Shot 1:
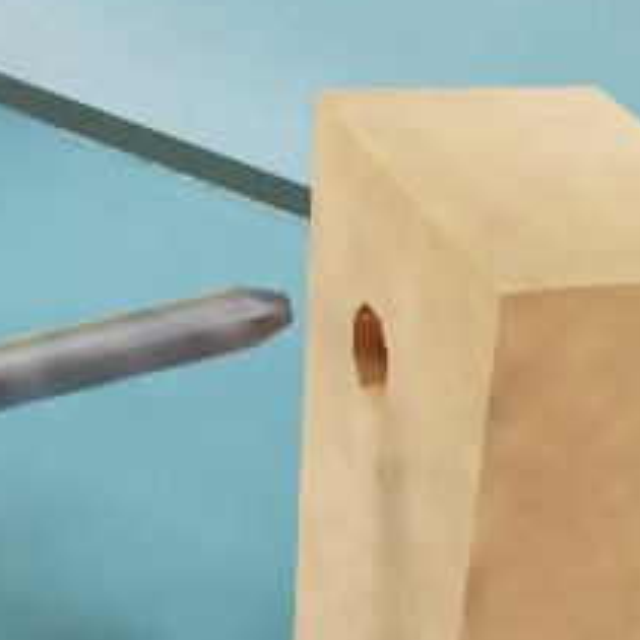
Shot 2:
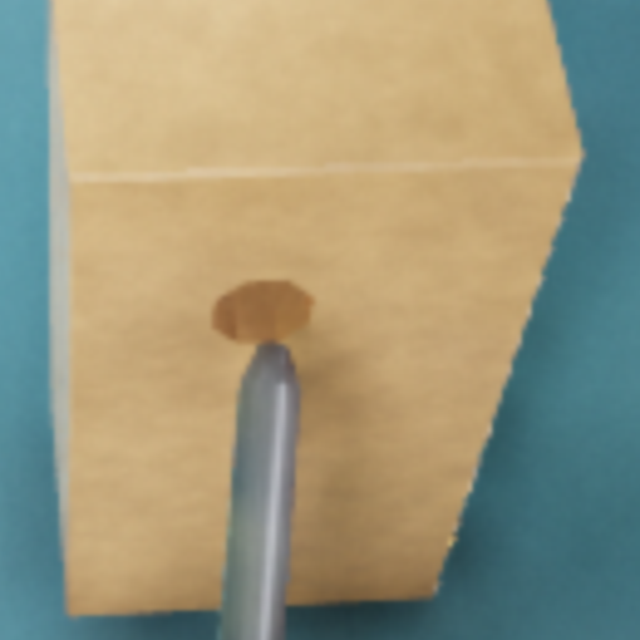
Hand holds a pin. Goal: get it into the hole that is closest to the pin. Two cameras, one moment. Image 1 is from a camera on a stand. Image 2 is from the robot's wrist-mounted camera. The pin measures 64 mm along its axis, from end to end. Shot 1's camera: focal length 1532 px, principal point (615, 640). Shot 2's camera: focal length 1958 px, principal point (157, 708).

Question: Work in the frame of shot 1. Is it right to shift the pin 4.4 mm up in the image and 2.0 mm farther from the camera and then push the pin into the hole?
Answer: No. That move goes the wrong way. Tilt the pin's tail end 8.9° up in the image and 15.0° closer to the camera, pivoting on its leading end. Move the pin 4.4 mm down in the image and 2.0 mm farther from the camera. Then slide it straight in.
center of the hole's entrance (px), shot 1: (369, 353)
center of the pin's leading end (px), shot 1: (291, 306)
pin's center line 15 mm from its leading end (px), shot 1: (109, 350)
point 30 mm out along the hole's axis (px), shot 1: (5, 387)
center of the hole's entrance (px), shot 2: (262, 312)
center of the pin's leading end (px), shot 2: (272, 345)
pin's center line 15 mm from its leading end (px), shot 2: (259, 523)
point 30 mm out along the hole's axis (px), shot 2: (303, 622)
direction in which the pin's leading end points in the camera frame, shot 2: [0.08, -0.98, 0.20]
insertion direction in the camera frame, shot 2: [-0.08, -0.89, 0.44]
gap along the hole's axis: 7.1 mm
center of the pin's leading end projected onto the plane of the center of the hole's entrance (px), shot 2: (263, 275)
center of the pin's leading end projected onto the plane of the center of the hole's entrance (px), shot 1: (371, 300)
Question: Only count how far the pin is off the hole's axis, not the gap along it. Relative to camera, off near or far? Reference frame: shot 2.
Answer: Near
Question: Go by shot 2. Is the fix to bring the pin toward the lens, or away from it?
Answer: Away from the lens, 4.8 mm.
